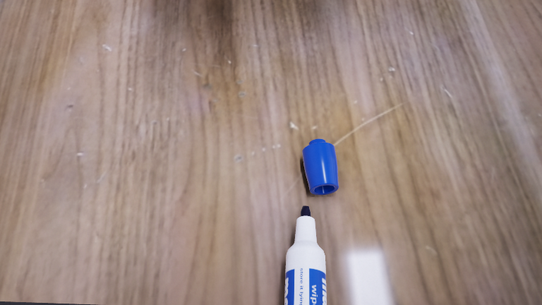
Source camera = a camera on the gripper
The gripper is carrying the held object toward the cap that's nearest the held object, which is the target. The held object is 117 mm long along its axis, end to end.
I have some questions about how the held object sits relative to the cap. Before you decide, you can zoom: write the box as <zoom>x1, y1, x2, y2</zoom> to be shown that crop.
<zoom>240, 180, 360, 300</zoom>
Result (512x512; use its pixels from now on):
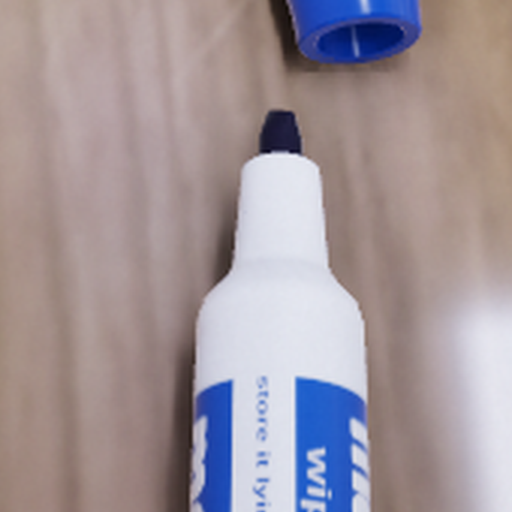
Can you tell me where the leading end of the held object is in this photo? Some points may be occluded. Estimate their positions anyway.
[276, 105]
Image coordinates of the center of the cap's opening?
[360, 41]
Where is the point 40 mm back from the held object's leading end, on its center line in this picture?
[274, 443]
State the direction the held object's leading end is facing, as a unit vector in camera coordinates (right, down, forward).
[0.05, -0.81, 0.59]
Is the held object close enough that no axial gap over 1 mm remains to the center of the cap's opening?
no
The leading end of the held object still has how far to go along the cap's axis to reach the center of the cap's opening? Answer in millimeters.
9.4 mm
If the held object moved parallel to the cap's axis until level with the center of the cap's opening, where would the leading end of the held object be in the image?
[267, 32]
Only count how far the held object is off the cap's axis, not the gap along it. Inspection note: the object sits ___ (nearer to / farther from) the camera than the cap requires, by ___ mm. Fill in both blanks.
Nearer to, 6.7 mm
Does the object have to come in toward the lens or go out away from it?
out
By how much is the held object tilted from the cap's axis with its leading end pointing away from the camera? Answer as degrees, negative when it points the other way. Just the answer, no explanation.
9
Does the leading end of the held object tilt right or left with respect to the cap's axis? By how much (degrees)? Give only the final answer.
right, 6°
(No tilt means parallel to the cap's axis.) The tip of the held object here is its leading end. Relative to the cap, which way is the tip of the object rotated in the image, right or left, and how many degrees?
Right, 6 degrees
